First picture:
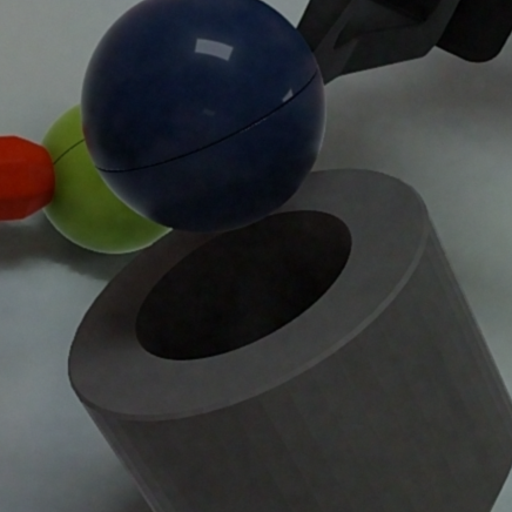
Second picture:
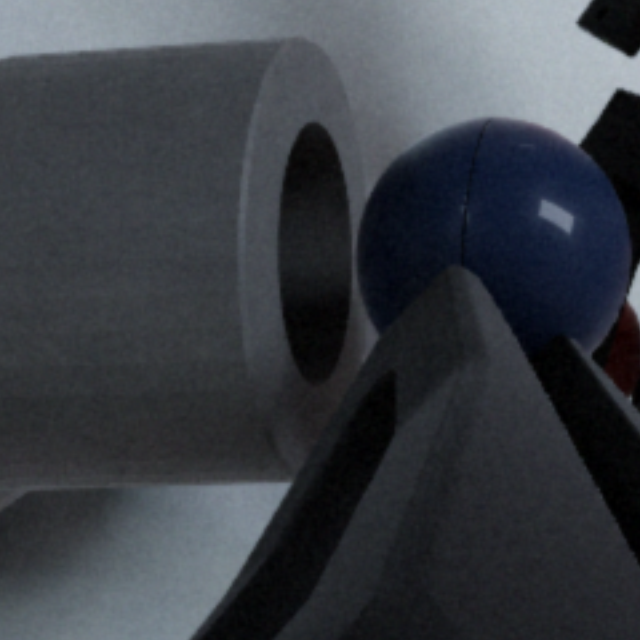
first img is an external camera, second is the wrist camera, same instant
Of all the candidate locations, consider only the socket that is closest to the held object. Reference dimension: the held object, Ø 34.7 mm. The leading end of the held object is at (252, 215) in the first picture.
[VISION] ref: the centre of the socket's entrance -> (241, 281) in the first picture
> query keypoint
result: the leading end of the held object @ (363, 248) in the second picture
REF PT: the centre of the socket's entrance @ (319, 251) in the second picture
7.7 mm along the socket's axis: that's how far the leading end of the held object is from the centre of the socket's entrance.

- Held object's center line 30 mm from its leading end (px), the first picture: (167, 29)
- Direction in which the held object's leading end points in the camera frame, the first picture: [0.37, 0.83, 0.41]
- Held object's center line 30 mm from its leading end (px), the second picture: (592, 256)
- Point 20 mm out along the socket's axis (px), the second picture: (464, 244)
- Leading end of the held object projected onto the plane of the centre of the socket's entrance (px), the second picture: (305, 251)
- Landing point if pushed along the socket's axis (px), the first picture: (273, 256)

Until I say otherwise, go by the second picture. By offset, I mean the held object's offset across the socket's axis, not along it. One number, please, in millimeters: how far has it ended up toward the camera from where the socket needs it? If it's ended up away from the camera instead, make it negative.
+6 mm

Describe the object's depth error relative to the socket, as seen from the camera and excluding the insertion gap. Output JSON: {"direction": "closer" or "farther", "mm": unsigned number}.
{"direction": "closer", "mm": 6}

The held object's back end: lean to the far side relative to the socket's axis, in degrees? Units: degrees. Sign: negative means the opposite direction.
-5

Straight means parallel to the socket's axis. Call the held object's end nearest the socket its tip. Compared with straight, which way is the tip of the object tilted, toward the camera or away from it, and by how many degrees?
Away from the camera, 5°

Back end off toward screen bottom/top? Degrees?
Toward screen bottom, 5°

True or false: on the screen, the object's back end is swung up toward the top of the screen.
False
